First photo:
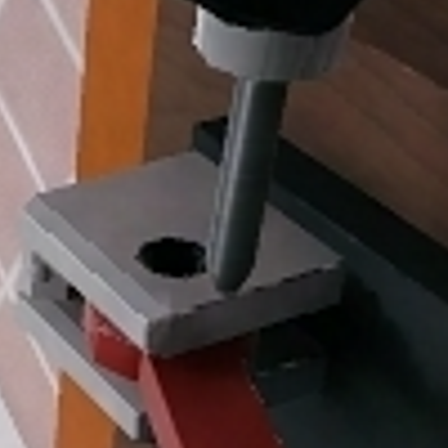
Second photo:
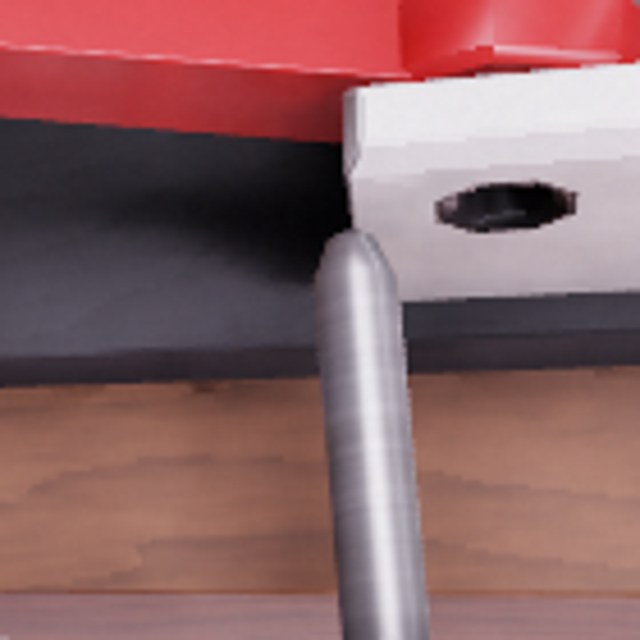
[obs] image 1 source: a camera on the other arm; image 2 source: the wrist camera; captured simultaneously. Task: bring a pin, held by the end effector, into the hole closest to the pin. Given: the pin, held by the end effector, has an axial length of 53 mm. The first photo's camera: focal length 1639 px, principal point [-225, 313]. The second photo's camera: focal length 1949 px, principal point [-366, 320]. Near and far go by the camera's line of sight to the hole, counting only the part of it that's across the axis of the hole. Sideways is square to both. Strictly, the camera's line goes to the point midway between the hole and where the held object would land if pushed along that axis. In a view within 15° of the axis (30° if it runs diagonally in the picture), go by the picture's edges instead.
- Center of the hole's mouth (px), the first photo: [175, 258]
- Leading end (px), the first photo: [224, 289]
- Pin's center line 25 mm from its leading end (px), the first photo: [265, 67]
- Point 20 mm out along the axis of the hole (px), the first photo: [194, 95]
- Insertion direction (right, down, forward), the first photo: [0.04, 0.82, 0.57]
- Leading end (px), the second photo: [350, 235]
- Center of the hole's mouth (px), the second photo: [505, 206]
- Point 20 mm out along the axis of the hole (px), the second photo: [525, 522]
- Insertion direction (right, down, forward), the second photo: [0.09, -0.94, 0.32]
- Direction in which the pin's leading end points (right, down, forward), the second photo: [0.02, -0.96, 0.27]
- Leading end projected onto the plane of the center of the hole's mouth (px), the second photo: [349, 214]
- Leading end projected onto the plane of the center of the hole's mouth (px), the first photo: [223, 300]
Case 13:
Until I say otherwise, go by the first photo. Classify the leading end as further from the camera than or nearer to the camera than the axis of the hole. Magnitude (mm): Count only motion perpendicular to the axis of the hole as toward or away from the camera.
Nearer, 7.1 mm
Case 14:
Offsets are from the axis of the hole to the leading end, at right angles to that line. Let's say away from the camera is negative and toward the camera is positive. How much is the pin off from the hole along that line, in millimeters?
+7.1 mm
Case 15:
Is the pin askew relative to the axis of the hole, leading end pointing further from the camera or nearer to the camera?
Nearer
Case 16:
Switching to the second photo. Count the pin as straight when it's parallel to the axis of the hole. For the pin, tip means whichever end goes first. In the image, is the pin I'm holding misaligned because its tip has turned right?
No
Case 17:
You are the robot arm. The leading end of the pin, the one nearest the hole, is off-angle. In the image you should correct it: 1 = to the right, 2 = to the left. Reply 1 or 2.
1
